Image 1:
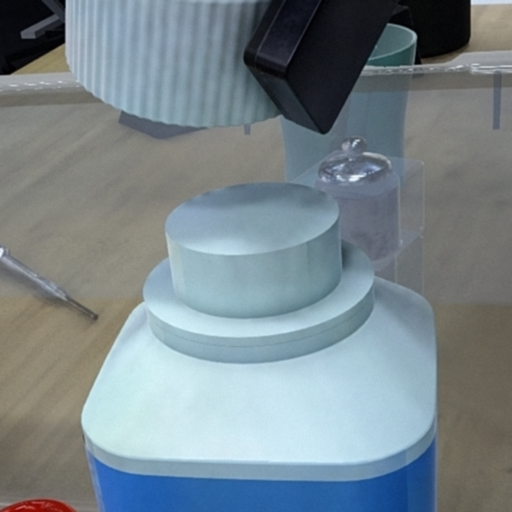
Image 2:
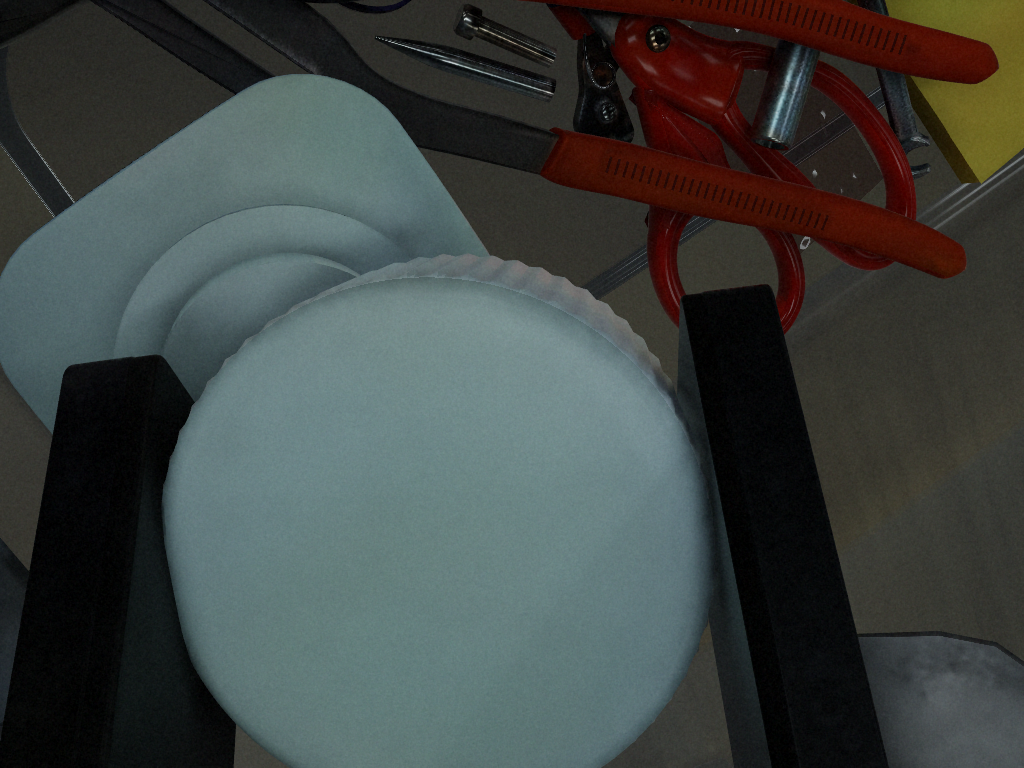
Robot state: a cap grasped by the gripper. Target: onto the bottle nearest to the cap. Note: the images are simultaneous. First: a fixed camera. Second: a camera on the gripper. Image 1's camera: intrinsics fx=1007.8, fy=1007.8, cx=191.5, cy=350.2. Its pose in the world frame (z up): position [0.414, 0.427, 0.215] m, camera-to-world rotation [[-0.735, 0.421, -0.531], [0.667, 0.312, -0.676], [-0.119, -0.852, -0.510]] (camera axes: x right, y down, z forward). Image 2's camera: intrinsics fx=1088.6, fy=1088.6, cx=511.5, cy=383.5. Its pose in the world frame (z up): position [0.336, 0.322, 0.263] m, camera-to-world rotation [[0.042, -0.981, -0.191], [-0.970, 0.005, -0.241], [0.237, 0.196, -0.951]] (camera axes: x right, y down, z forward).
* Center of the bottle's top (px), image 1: [251, 215]
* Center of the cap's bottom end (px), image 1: [193, 59]
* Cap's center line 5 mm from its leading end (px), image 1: [196, 30]
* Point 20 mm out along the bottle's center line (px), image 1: [239, 93]
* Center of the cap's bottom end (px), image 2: [463, 484]
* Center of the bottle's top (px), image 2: [295, 395]
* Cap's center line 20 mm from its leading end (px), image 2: [431, 559]
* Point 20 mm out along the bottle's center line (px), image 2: [306, 443]
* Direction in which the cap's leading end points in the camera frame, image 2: [0.07, -0.17, 0.98]
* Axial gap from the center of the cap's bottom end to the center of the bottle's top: 22.7 mm
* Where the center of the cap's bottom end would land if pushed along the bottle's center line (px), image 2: [422, 425]
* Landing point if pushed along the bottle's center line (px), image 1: [209, 191]

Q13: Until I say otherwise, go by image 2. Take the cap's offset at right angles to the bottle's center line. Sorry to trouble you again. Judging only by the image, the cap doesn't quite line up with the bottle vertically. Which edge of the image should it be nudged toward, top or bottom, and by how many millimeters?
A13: Top, 3.9 mm

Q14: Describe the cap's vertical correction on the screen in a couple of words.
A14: Move it up

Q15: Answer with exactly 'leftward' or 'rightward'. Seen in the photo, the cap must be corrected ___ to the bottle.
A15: leftward

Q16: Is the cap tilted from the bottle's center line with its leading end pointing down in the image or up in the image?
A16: Down

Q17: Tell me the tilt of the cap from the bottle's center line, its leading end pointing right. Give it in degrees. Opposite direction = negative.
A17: 18

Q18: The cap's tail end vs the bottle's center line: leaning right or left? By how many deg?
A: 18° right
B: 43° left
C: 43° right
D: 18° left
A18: D

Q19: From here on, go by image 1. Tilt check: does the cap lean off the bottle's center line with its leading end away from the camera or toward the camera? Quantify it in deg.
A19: Away, 14°
